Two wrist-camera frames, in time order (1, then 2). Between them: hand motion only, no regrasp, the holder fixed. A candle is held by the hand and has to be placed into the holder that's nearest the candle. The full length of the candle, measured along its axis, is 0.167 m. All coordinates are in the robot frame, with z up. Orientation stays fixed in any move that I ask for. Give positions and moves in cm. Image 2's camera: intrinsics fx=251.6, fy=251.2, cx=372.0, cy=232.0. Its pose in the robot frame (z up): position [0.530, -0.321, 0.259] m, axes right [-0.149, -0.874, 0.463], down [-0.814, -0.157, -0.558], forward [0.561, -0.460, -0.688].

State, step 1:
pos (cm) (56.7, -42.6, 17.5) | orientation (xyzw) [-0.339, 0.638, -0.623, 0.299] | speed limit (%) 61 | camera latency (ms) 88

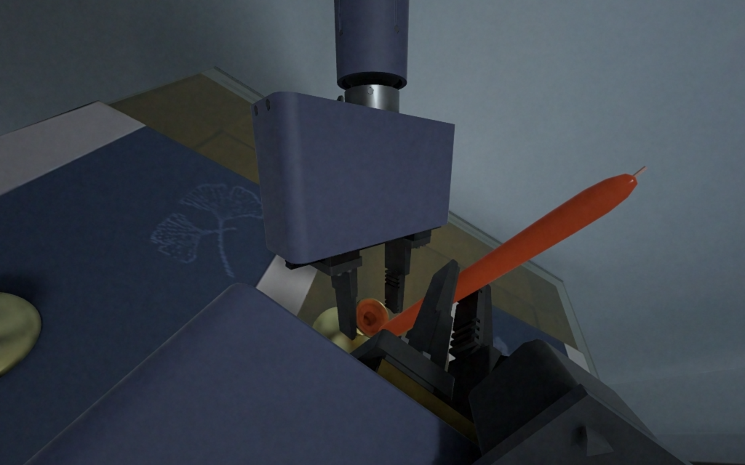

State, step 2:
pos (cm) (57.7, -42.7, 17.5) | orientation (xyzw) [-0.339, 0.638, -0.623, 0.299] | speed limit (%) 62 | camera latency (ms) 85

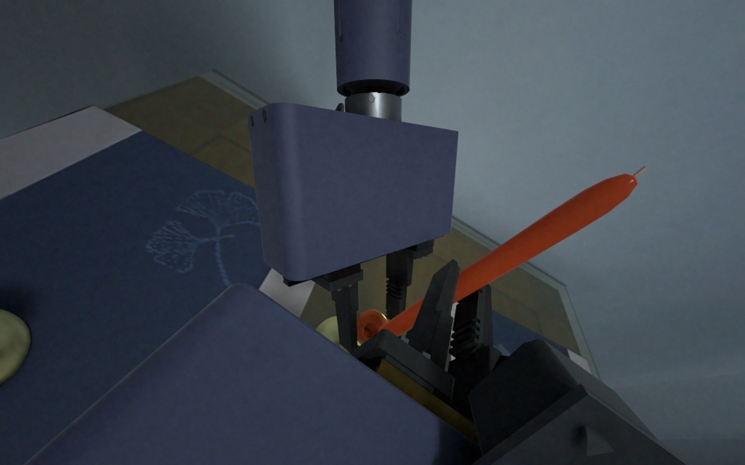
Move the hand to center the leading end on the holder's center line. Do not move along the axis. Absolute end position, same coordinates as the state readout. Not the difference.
(58.6, -42.9, 17.5)
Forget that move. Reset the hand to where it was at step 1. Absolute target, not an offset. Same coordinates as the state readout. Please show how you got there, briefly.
Now at (57.7, -42.7, 17.5)
Move by (-1.0, 0.1, 0.0)
x: 57.7 - 1.0 = 56.7
y: -42.7 + 0.1 = -42.6
z: 17.5 + 0.0 = 17.5
Final answer: (56.7, -42.6, 17.5)
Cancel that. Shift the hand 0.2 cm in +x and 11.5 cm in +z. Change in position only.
(0.2, 0.0, 11.5)
